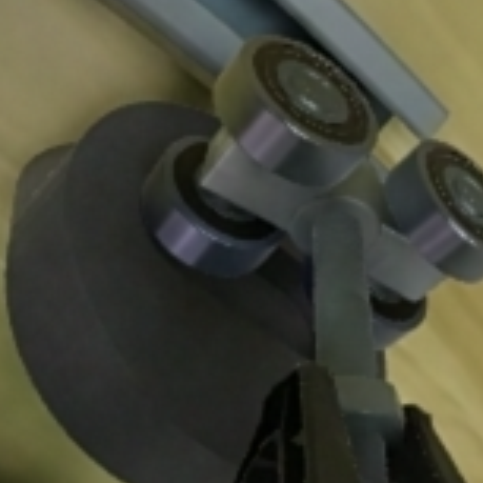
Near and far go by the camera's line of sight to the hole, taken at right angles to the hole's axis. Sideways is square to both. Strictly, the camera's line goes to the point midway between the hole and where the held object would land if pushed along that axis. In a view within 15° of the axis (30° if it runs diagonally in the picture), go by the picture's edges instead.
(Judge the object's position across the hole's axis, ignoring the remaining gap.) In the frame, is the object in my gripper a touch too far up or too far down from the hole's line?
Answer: down

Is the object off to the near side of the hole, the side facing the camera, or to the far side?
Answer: near

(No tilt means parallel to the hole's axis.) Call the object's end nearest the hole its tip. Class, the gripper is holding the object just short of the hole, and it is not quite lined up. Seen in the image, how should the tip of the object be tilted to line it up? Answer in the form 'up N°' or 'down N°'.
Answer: up 8.4°

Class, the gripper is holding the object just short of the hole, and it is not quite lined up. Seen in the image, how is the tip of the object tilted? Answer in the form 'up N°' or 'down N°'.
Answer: down 8.4°

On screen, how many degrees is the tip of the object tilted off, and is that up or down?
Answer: 8.4°, down

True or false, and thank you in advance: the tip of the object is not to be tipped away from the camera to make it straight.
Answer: True

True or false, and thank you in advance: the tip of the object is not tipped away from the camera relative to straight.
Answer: False
